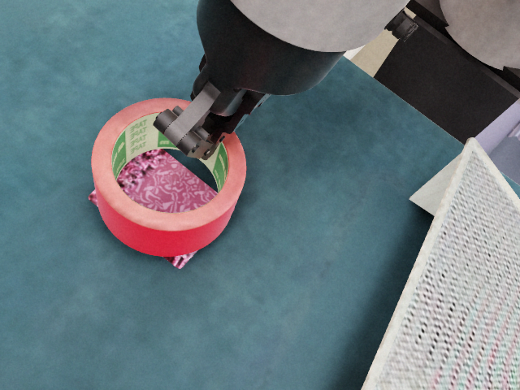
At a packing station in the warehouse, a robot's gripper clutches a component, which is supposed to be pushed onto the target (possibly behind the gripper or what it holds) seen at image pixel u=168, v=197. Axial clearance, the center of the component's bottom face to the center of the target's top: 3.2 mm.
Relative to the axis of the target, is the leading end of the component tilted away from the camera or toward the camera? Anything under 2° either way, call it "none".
none

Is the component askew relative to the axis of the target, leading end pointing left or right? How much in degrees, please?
right, 1°

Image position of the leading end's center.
x=167, y=192

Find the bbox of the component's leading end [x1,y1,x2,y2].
[97, 135, 234, 256]

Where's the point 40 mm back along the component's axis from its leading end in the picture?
x=170, y=166

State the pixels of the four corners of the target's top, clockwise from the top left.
x=96, y=186, x=151, y=139, x=237, y=208, x=187, y=262

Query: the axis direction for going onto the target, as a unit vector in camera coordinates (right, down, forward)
[-0.23, 0.43, 0.87]

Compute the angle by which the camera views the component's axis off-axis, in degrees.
26°

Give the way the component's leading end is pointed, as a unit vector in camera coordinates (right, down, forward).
[-0.22, 0.44, 0.87]

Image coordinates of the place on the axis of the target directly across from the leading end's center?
x=168, y=195

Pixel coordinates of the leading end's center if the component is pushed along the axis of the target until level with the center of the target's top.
x=167, y=194

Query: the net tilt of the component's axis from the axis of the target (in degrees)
1°
